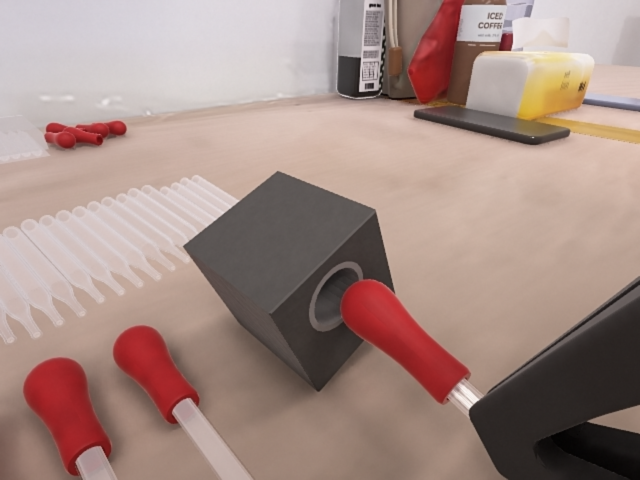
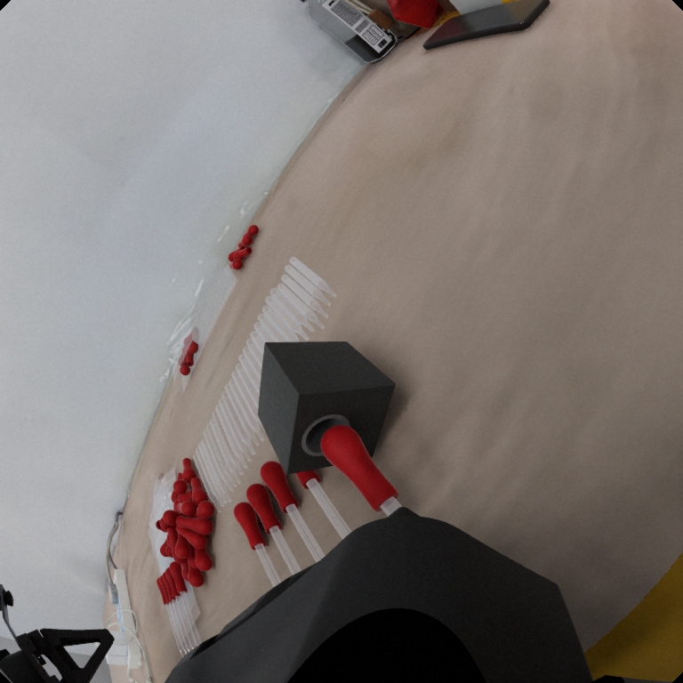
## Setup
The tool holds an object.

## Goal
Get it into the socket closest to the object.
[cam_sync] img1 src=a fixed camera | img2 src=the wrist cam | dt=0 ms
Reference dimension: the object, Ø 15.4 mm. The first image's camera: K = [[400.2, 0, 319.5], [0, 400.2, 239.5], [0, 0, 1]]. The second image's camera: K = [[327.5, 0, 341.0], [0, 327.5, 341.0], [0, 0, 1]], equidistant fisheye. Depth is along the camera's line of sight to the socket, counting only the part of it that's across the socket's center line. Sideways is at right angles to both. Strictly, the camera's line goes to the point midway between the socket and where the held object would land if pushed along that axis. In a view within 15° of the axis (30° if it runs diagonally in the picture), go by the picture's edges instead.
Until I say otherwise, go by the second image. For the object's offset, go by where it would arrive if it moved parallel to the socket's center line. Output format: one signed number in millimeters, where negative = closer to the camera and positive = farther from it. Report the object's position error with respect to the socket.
-3
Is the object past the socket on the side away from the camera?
No
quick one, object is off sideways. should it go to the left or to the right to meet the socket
to the left
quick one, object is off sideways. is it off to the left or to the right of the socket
to the right
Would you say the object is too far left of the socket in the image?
No
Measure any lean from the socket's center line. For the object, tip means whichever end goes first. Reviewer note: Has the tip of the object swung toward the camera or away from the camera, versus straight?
The tip has swung 11° toward the camera.
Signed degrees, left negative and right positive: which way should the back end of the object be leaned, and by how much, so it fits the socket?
-2°
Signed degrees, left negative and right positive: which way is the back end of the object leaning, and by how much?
+2°
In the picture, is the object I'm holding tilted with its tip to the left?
Yes
